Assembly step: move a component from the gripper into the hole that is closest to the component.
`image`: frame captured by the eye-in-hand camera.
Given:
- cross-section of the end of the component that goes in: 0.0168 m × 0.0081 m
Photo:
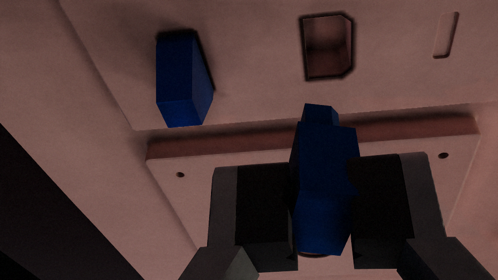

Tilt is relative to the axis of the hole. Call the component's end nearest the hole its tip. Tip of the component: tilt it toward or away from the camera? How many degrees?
Toward, 5°
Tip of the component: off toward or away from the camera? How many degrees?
Away, 5°
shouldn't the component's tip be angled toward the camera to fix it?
yes
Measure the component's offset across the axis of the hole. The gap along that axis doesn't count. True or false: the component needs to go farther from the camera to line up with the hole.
False
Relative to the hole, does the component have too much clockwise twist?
Yes.
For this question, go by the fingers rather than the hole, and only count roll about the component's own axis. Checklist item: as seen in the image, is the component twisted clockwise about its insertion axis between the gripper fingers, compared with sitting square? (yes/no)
Yes
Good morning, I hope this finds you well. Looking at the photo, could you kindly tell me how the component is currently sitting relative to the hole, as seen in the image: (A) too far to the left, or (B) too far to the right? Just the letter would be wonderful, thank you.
A
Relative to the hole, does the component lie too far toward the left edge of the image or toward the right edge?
It lies too far toward the left edge.
